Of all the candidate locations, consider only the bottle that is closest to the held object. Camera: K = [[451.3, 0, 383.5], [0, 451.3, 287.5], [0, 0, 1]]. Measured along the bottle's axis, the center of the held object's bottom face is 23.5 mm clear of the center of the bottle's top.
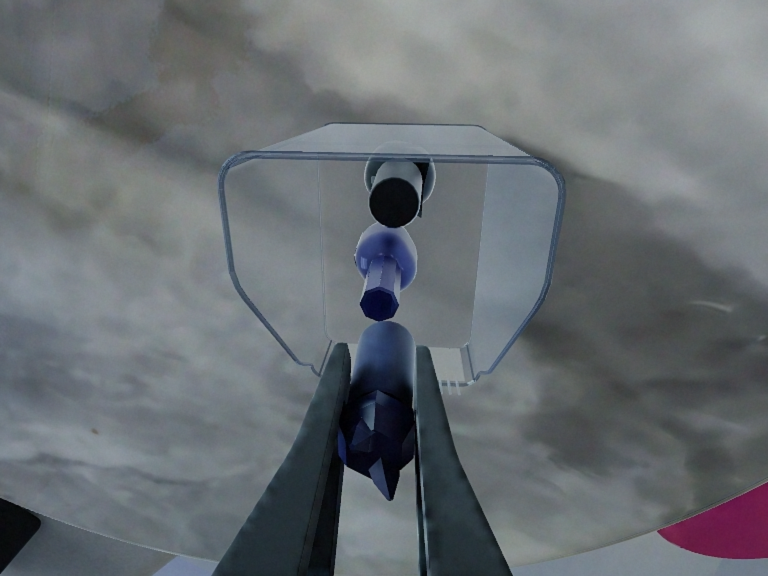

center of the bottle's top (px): (379, 304)
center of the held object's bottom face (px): (386, 346)
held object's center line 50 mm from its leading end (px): (375, 441)
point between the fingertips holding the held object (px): (382, 350)
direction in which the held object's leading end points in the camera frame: [0.06, -0.37, 0.93]
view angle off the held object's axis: 29.5°
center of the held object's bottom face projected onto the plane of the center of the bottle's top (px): (390, 316)
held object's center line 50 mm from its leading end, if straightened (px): (374, 445)
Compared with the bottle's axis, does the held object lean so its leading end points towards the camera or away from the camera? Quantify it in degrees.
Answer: away, 1.5°
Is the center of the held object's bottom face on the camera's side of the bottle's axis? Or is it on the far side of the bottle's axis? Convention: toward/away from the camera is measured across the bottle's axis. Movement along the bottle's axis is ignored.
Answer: far side
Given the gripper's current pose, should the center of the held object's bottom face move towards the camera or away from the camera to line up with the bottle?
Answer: towards
